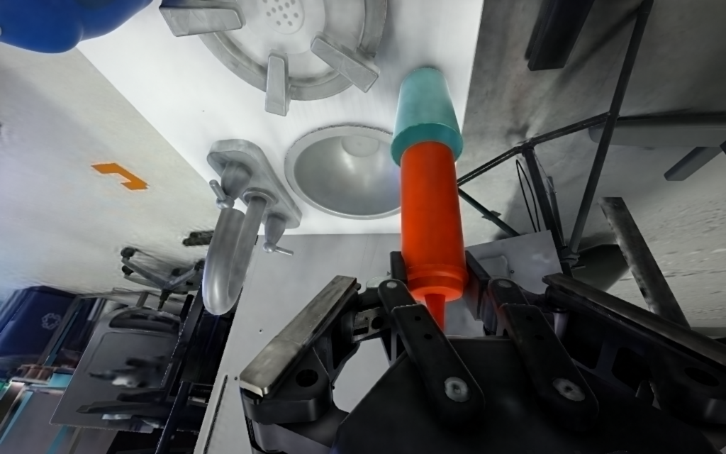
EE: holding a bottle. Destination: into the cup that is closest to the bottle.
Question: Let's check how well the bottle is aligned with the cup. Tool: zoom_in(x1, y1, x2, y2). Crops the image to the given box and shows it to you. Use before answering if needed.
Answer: zoom_in(290, 50, 550, 310)
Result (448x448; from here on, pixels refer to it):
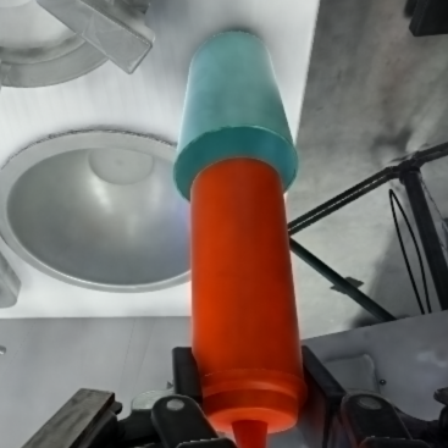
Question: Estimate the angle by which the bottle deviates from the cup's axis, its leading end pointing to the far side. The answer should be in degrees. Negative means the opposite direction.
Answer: -0.5
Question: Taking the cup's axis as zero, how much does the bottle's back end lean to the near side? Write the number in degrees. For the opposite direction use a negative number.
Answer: -0.5
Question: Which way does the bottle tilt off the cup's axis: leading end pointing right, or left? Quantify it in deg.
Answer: left, 0.6°
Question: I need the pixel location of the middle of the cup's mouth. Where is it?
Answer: [234, 174]
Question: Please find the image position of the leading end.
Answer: [235, 189]
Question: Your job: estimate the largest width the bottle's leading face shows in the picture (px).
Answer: 92 px
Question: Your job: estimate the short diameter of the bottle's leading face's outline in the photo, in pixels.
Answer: 62 px
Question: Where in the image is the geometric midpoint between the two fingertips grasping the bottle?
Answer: [237, 372]
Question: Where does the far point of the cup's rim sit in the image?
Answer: [236, 213]
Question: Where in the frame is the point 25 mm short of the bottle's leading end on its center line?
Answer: [238, 240]
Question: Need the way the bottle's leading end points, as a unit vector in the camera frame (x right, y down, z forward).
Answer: [0.06, -0.87, 0.49]
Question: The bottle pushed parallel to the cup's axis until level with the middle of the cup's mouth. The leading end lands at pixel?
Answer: [234, 174]
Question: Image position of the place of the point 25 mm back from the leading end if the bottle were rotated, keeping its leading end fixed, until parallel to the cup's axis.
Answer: [237, 240]
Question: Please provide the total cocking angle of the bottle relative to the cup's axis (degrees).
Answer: 0.7°
